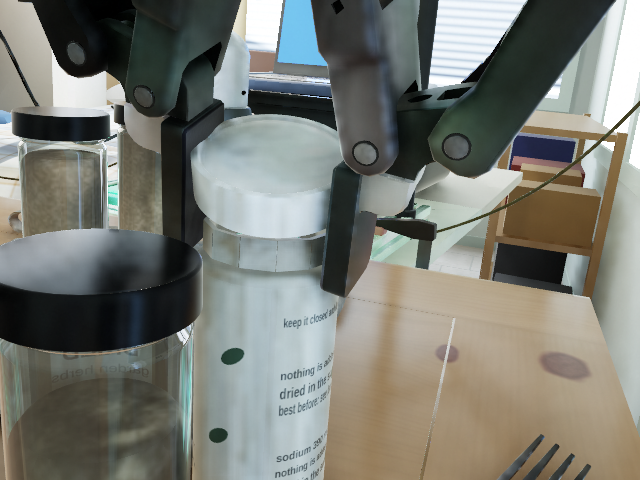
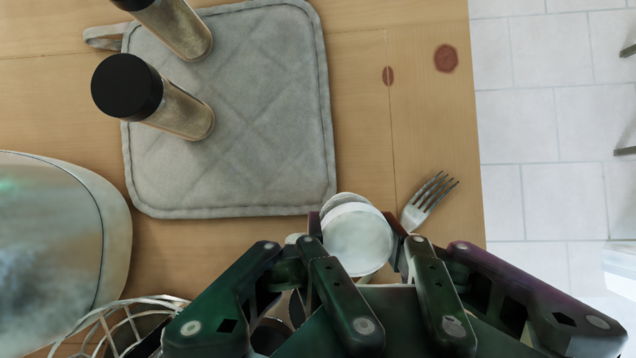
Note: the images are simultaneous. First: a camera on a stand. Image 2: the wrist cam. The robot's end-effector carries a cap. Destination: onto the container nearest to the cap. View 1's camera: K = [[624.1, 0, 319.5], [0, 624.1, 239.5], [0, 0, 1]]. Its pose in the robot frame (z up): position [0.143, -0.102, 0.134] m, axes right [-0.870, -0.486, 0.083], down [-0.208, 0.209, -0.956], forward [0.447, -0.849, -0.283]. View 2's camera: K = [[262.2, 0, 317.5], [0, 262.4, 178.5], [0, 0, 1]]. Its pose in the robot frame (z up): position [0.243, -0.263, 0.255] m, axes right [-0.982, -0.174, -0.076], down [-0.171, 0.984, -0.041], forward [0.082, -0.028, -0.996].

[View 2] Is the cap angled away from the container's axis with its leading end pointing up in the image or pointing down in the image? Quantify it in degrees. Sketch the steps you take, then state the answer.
Leading end at (353, 234)
10 mm back along its center line: (356, 243)
If it were straight, that would be at (354, 237)
The difference has a component of 6.3 px down in the image
At about 1.83 px/mm, that's 6.3 / 1.83 = 3.4 mm
Its back end leans asin(3.4 / 10) = 20° that way, so its leading end points up in the image
Final answer: Up, 20°

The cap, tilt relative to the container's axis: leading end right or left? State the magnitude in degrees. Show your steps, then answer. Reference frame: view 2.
Leading end at (353, 234)
10 mm back along its center line: (356, 243)
If it were straight, that would be at (354, 237)
The difference has a component of 2.0 px right
At about 1.83 px/mm, that's 2.0 / 1.83 = 1.1 mm
Its back end leans asin(1.1 / 10) = 6° that way, so its leading end points left
Final answer: Left, 6°

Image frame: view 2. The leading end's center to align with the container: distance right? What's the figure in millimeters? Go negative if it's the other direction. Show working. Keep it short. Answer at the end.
Leading end at (353, 234), container at (349, 225)
Gap along the axis ≈ 9.7 mm
Pushed straight on, it lands at (352, 231)
Its miss has a component of 3.2 px right
Scale that way ≈ 1.61 px/mm
Offset = 3.2 / 1.61 = 2.0 mm
Final answer: -2.0

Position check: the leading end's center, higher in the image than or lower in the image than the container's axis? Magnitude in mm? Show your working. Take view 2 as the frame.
Leading end at (353, 234), container at (349, 225)
Gap along the axis ≈ 9.7 mm
Pushed straight on, it lands at (352, 231)
Its miss has a component of 6.4 px down in the image
Scale that way ≈ 1.61 px/mm
Offset = 6.4 / 1.61 = 4.0 mm
Final answer: Lower, 4.0 mm
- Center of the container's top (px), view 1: (271, 221)
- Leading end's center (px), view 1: (274, 190)
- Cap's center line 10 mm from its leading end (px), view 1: (275, 157)
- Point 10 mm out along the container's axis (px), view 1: (273, 185)
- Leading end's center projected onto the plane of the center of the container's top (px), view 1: (272, 226)

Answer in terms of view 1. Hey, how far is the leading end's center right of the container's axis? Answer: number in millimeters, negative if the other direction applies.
0.3

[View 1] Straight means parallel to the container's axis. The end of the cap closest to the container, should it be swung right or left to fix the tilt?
It should be swung left.

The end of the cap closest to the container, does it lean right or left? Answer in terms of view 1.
It leans right.
